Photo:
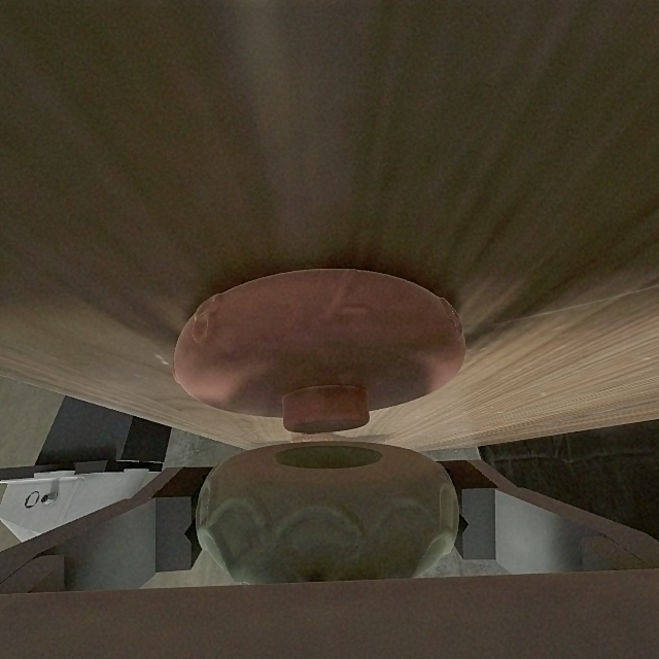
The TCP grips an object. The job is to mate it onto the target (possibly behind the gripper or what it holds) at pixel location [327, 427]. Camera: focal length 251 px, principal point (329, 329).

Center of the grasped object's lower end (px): (327, 454)
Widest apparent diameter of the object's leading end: 226 px
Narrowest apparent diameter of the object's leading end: 51 px
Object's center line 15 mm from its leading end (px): (328, 513)
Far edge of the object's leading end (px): (328, 439)
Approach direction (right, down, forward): [-0.07, -0.87, 0.49]
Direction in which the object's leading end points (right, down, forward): [-0.01, -0.96, 0.27]
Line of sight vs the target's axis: 82 deg
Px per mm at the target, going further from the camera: 0.5
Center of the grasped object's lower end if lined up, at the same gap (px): (328, 454)
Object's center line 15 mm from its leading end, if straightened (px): (331, 517)
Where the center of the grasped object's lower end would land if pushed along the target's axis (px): (326, 429)

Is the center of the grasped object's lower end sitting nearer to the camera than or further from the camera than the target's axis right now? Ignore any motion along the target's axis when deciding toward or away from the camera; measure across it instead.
Further

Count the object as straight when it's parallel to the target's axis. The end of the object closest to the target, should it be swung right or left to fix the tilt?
It should be swung left.

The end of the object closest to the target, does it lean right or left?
It leans right.

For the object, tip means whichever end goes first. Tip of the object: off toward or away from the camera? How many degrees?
Toward, 13°

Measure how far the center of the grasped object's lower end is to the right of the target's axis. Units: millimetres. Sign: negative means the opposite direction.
0
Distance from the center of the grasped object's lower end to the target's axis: 4 mm
